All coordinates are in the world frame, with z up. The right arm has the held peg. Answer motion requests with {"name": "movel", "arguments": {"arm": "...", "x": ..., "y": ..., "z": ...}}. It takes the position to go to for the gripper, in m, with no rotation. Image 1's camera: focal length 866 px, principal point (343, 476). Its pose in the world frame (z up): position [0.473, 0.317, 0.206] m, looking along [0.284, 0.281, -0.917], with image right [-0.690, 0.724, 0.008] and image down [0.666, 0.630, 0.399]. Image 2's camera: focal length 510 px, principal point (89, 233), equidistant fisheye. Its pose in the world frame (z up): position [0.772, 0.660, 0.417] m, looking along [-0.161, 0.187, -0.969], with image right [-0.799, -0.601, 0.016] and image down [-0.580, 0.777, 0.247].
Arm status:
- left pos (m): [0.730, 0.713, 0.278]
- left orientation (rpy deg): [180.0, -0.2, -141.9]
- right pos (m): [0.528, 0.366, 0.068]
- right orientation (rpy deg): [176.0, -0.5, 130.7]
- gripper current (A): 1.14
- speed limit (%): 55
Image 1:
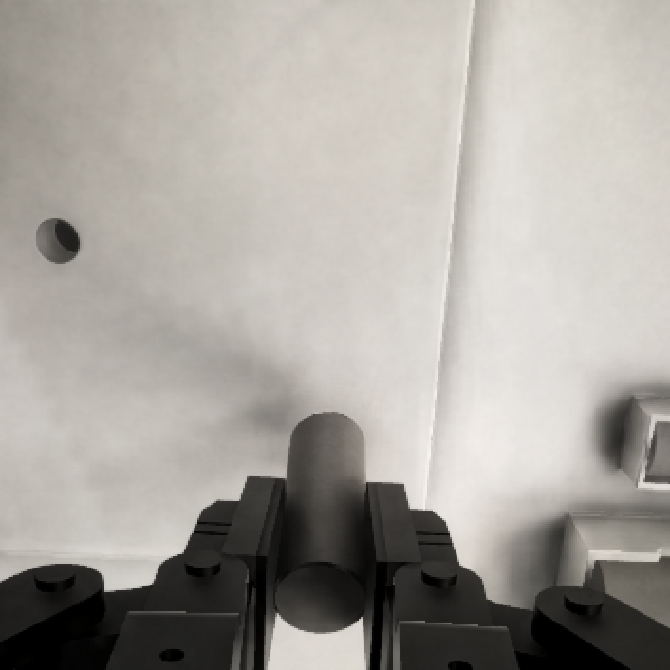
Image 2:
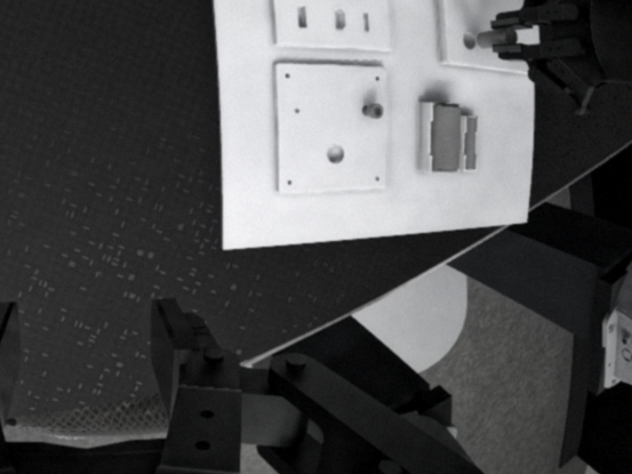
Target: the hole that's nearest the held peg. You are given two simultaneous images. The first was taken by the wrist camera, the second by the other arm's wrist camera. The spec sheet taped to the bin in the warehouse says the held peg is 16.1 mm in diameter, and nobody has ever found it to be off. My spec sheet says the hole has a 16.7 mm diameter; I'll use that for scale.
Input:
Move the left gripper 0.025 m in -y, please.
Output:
{"name": "movel", "arguments": {"arm": "left", "x": 0.730, "y": 0.688, "z": 0.278}}
